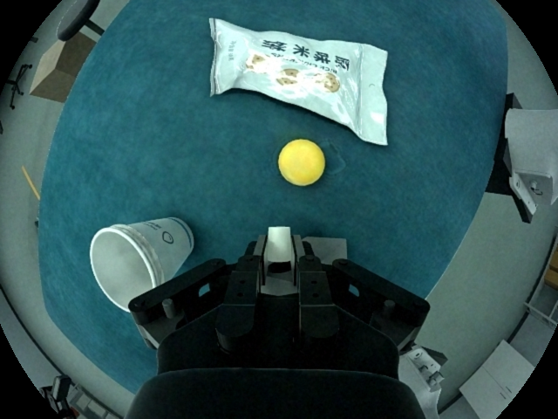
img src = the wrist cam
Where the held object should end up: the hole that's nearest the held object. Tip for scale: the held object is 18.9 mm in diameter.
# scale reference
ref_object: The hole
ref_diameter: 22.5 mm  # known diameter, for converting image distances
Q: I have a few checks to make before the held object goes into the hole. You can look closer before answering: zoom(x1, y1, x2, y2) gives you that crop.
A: zoom(230, 230, 330, 330)
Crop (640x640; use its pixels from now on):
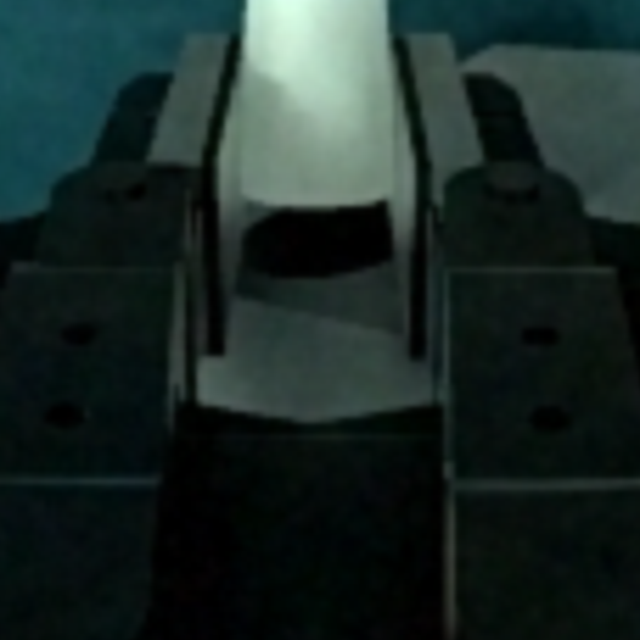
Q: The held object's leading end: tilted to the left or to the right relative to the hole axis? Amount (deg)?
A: 8 deg left
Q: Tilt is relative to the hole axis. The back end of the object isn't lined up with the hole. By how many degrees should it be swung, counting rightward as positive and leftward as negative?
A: -8°
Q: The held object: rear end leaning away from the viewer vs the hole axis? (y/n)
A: yes
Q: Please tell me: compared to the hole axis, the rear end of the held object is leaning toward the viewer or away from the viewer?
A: away
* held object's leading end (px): (317, 190)
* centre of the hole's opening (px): (327, 235)
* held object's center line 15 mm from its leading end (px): (316, 65)
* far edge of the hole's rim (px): (321, 200)
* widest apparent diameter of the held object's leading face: 162 px
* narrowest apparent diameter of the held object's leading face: 33 px
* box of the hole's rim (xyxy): [233, 197, 421, 278]
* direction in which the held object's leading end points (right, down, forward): [0.01, 1.00, -0.03]
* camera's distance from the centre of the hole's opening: 16.0 cm
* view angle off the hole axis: 66 deg
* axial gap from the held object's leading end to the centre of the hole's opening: 6 mm
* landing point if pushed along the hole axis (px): (325, 236)
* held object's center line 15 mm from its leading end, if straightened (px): (299, 71)
